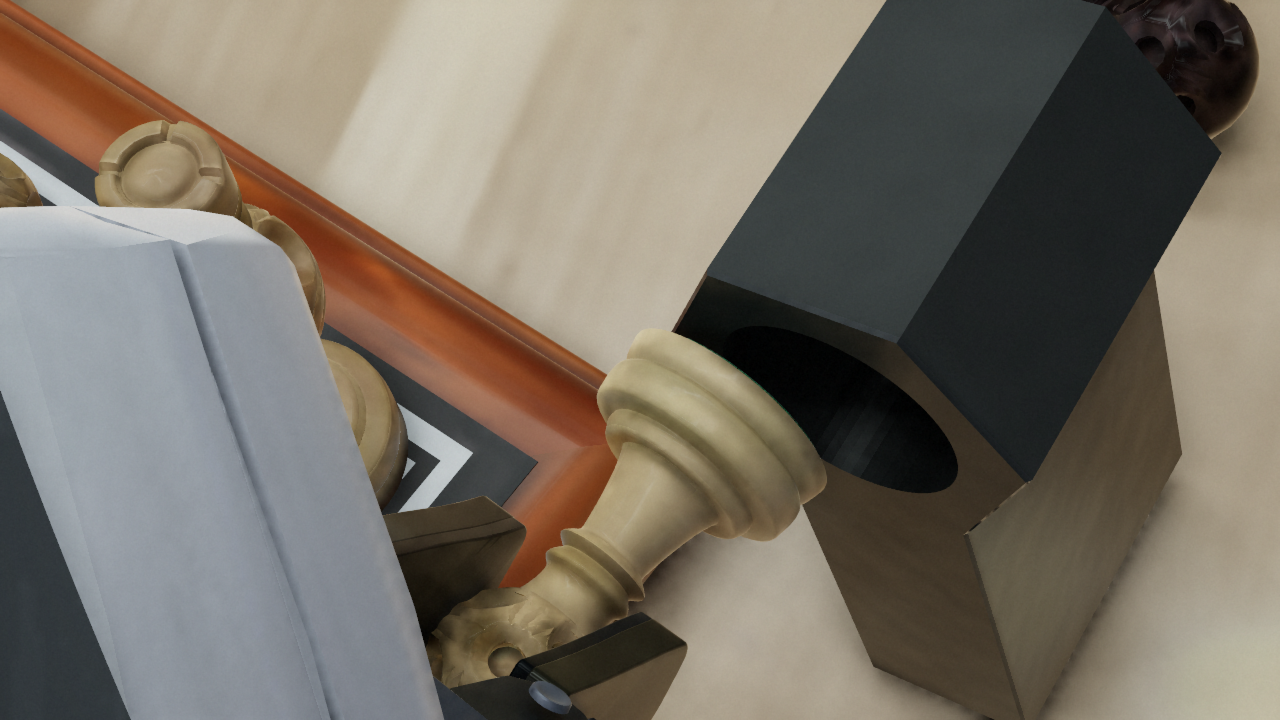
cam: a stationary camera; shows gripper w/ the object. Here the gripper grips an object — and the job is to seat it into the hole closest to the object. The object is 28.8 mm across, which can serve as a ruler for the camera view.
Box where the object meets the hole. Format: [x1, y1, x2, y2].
[390, 60, 1050, 720]
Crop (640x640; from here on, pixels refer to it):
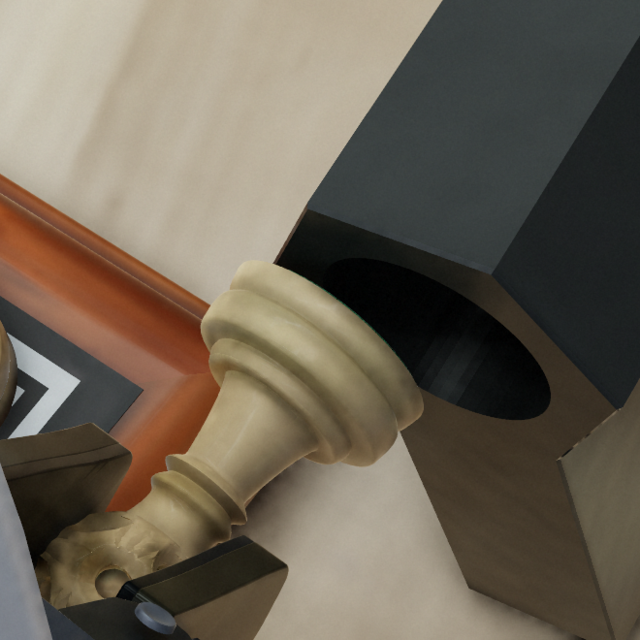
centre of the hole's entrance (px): [435, 340]
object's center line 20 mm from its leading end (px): [230, 460]
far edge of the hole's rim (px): [407, 380]
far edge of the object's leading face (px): [315, 369]
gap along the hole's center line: 4.7 mm
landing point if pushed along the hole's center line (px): [351, 308]
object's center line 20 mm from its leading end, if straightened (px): [247, 468]
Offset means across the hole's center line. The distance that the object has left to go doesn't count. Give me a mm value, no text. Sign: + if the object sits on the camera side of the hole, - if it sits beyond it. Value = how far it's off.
-5.6
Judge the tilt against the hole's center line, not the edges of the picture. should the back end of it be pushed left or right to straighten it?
right
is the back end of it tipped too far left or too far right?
left
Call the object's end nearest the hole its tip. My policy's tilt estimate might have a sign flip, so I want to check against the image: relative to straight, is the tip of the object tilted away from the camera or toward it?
The tip is tilted toward the camera.
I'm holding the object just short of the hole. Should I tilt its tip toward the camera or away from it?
Away from the camera.
